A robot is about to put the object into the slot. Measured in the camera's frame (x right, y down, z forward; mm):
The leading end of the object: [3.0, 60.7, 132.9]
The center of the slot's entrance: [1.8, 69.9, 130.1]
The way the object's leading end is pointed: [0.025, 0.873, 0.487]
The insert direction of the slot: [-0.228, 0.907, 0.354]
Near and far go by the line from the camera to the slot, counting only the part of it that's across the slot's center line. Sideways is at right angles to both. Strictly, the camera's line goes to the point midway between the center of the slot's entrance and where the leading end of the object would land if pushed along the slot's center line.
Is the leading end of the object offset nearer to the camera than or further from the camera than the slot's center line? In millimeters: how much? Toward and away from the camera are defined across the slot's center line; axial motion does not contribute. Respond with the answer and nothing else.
5.6 mm further
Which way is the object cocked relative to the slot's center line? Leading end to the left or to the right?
right
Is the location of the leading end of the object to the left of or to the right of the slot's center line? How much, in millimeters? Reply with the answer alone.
2.1 mm left
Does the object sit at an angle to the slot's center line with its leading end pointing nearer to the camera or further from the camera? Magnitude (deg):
12° further
